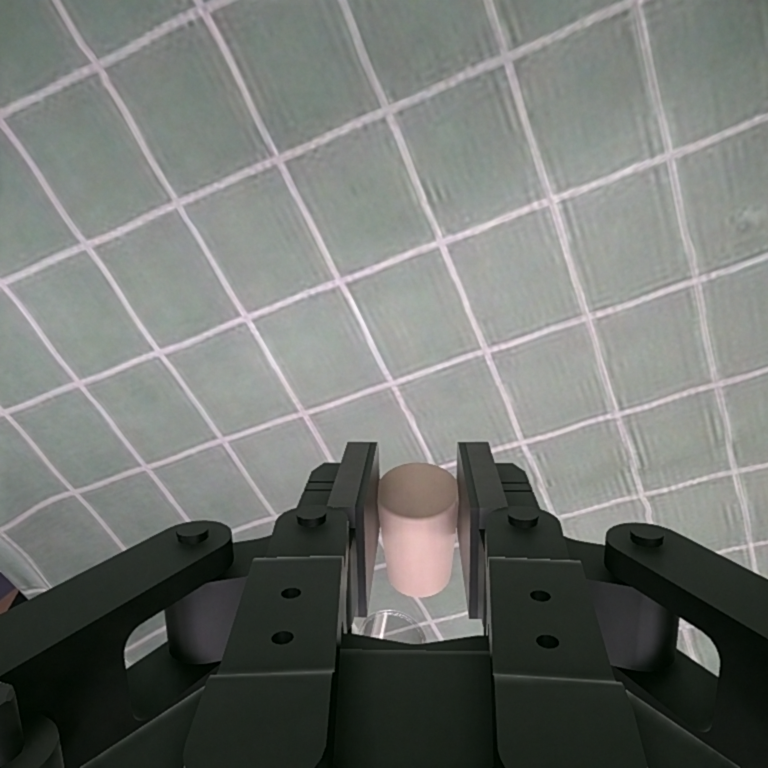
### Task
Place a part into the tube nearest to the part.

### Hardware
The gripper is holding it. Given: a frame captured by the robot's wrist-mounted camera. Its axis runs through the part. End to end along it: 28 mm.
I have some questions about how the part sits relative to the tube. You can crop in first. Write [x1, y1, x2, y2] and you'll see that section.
[220, 430, 530, 740]
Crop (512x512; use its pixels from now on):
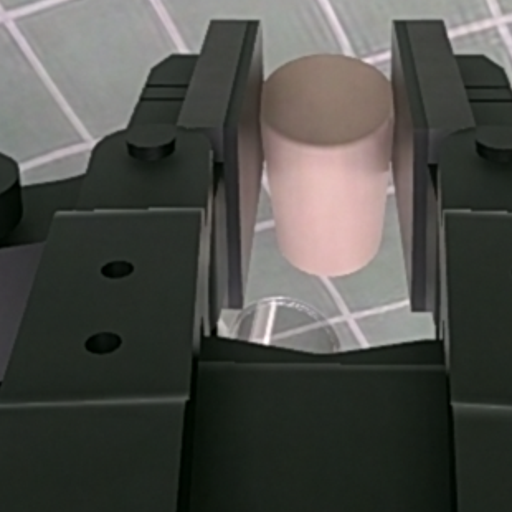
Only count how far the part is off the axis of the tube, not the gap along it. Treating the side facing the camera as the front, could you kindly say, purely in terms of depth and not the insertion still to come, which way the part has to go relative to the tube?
Toward the back
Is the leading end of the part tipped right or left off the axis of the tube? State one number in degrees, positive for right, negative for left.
11
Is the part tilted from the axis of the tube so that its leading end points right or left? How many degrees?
11 degrees right
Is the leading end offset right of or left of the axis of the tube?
Right
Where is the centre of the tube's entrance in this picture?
[284, 345]
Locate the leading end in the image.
[328, 236]
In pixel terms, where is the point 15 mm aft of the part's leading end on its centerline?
[327, 164]
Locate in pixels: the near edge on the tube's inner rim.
[272, 390]
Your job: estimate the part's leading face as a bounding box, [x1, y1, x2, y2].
[276, 196, 381, 279]
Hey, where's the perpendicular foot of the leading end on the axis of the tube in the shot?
[318, 219]
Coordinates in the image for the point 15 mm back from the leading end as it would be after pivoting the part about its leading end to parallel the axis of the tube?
[348, 165]
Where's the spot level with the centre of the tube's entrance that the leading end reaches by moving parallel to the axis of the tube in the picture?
[294, 362]
